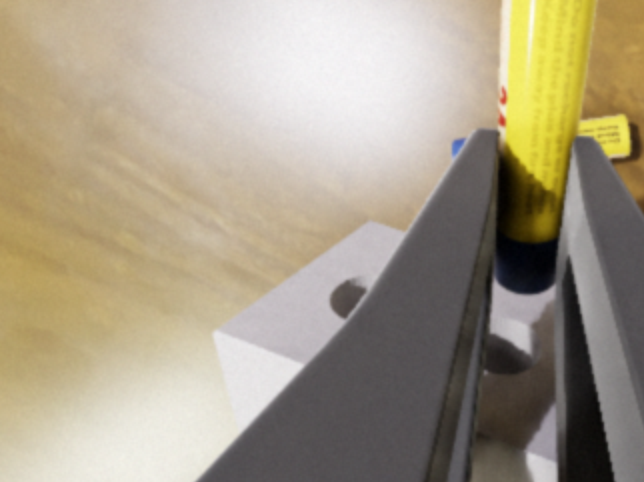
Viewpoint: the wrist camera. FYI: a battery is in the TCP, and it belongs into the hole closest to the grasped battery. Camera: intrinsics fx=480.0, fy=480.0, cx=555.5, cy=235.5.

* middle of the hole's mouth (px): (503,344)
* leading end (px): (525,278)
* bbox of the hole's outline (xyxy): [464, 318, 542, 374]
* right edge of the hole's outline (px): (542,350)
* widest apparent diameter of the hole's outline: 78 px
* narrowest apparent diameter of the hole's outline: 56 px
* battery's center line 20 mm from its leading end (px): (535,165)
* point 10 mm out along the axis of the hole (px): (511,299)
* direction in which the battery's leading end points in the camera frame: [-0.10, 0.80, 0.59]
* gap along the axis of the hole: 14 mm
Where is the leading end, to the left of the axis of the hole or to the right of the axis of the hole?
right
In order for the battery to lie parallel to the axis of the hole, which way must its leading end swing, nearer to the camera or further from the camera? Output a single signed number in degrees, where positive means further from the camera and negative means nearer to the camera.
-4.9
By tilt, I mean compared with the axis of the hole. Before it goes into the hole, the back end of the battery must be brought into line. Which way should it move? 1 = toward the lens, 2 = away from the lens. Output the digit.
2
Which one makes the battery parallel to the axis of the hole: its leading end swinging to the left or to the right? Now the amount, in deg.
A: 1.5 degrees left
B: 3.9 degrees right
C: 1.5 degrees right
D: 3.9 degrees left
D
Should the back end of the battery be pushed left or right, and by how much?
Right, 3.9°
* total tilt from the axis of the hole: 6.2 degrees
